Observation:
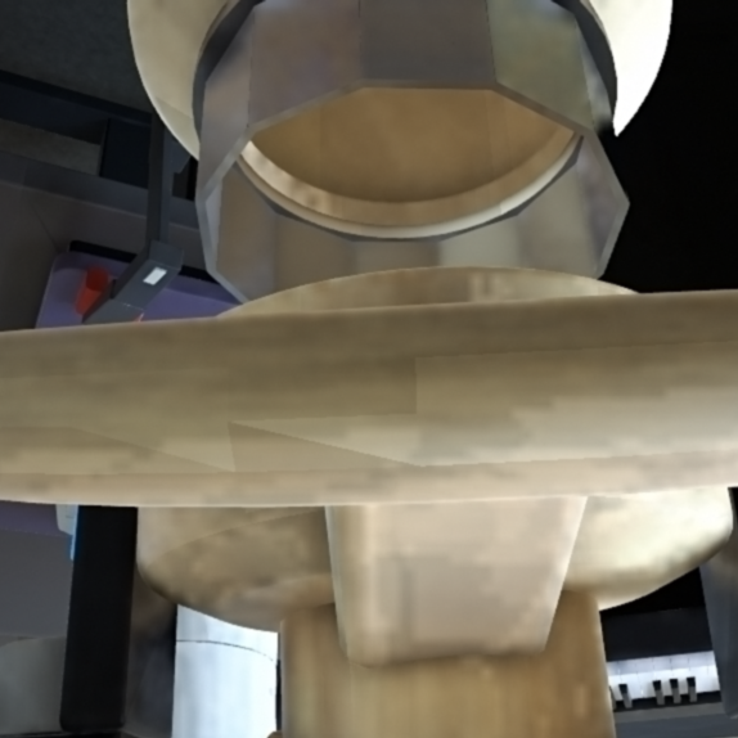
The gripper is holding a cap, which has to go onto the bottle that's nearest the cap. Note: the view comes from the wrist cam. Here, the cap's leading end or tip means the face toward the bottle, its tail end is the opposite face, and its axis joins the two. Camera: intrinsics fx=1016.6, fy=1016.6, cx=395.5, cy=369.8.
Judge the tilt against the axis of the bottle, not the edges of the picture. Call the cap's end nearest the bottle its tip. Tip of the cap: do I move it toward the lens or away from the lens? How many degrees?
Away from the lens, 9.3°
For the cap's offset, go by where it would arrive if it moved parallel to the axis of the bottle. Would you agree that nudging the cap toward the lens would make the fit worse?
Yes
